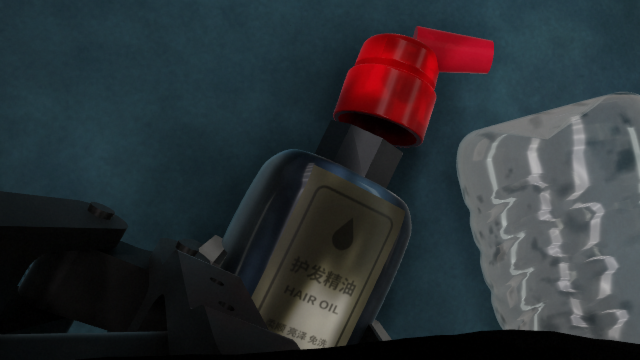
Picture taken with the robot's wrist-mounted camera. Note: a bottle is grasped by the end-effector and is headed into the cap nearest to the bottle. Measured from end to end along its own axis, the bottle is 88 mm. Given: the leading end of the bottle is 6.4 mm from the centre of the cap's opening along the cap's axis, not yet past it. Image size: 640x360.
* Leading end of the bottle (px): [366, 139]
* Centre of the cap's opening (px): [376, 130]
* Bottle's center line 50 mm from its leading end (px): [297, 282]
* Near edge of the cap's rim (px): [381, 118]
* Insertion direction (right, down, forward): [0.32, -0.94, 0.13]
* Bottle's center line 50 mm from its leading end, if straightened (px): [315, 292]
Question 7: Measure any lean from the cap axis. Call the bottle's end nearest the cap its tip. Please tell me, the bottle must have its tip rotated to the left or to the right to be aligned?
To the left.
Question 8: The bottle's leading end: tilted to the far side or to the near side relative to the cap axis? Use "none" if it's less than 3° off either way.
Near side
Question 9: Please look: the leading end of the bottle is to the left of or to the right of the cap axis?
Left
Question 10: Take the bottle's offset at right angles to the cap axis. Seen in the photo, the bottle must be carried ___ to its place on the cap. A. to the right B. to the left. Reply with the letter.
A
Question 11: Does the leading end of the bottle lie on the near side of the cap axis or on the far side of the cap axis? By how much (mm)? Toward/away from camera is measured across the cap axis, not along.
Near side, 8.8 mm
